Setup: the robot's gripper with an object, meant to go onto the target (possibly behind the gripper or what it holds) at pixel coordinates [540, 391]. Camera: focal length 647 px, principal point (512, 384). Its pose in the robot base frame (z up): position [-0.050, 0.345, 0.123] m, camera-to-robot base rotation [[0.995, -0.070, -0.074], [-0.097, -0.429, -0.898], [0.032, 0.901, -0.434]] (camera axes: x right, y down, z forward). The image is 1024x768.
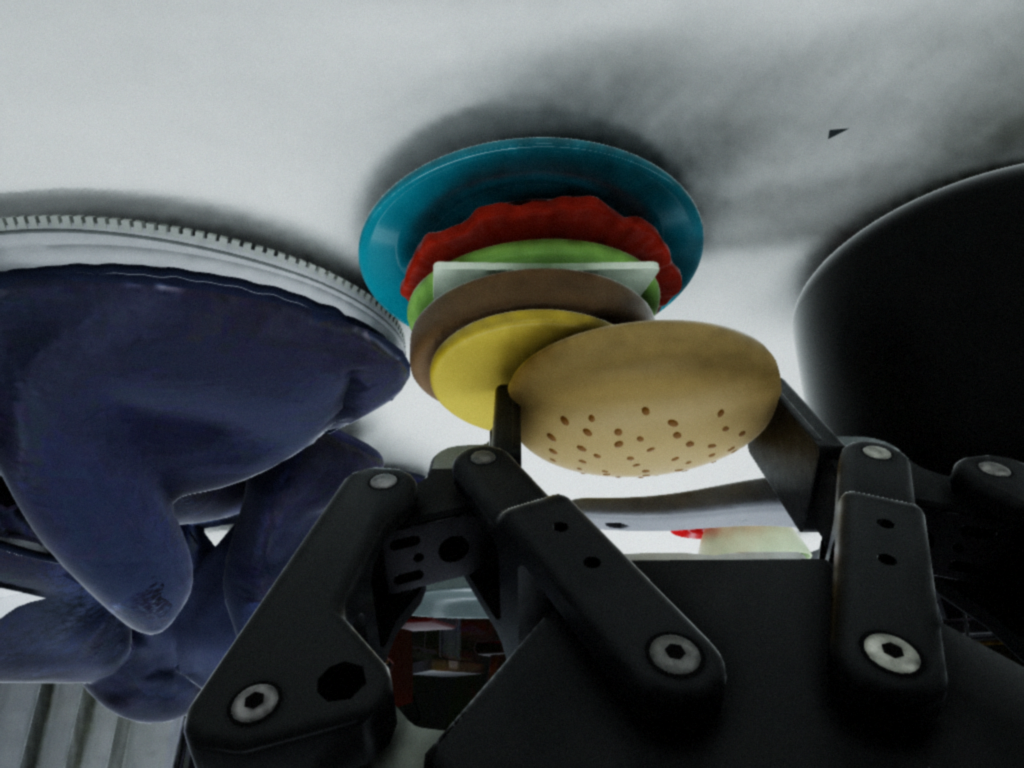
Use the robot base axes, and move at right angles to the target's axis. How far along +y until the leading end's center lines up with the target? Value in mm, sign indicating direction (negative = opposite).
-6.6
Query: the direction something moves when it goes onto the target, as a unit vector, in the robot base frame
[0.00, 0.00, -1.00]
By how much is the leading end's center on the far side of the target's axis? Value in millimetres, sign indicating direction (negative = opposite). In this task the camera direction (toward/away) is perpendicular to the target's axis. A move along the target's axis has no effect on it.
-5.4
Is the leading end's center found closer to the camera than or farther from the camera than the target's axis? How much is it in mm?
5.4 mm closer
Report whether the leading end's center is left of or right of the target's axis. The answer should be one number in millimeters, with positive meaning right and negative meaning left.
25.4
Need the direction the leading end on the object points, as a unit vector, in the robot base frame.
[0.01, -0.01, -1.00]
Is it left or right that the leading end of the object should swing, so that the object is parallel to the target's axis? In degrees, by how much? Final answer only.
1° left
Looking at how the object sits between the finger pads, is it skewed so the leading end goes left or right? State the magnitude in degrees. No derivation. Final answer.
1° left
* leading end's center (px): (637, 384)
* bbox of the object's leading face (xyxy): [508, 316, 774, 432]
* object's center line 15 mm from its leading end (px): (643, 439)
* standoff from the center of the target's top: 3.0 mm
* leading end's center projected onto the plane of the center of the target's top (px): (635, 374)
